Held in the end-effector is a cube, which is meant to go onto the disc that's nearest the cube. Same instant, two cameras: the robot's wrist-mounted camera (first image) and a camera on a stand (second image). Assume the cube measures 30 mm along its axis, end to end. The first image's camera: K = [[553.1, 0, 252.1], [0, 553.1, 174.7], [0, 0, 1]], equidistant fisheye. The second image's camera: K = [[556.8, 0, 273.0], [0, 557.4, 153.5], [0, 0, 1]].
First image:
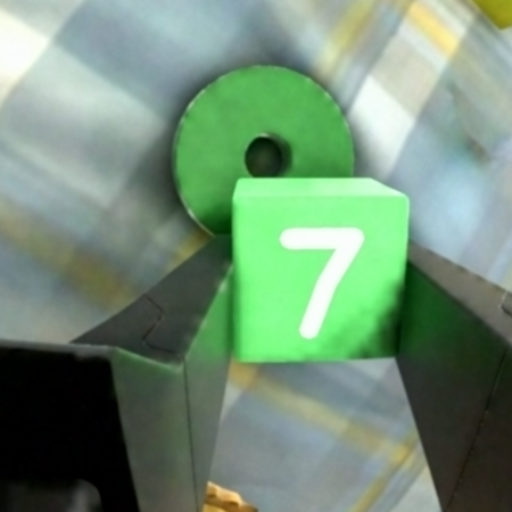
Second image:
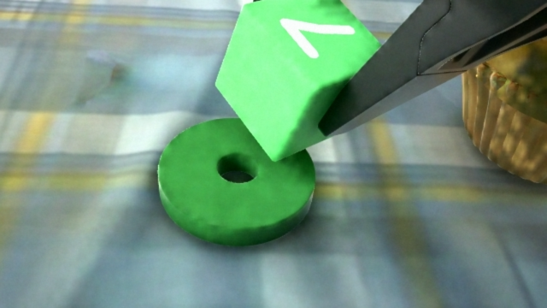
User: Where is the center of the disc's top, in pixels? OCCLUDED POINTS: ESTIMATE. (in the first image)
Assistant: (269, 158)

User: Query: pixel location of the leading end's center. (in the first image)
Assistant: (304, 245)

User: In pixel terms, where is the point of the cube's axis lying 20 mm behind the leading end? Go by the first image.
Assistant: (314, 268)

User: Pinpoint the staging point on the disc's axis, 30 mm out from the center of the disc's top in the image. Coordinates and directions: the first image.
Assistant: (318, 156)

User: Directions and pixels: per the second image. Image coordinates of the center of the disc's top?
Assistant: (238, 166)

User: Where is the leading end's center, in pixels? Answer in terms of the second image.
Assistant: (282, 108)

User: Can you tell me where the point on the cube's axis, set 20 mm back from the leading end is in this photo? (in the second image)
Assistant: (307, 59)

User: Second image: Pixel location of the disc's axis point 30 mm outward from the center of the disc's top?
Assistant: (244, 78)

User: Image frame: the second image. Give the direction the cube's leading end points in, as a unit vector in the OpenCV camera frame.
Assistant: [-0.32, 0.58, 0.75]

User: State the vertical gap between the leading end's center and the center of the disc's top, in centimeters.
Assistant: 0.91

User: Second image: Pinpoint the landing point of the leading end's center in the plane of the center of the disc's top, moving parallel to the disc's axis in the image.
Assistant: (279, 131)

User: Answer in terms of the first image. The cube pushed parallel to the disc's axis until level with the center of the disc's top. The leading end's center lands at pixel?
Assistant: (291, 240)

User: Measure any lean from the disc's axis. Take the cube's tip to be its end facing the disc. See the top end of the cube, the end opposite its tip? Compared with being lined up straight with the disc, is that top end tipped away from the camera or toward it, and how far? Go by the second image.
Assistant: Toward the camera, 9 degrees.

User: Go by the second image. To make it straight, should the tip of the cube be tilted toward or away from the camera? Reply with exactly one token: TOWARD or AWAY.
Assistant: TOWARD

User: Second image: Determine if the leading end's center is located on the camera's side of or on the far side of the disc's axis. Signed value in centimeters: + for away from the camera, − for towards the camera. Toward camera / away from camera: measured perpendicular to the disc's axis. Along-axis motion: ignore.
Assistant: 1.68

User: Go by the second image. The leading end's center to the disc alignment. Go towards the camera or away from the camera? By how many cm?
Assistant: 1.68 cm towards

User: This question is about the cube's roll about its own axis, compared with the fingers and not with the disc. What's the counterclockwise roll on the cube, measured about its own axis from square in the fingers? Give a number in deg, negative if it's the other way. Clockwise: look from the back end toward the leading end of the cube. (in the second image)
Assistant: 1
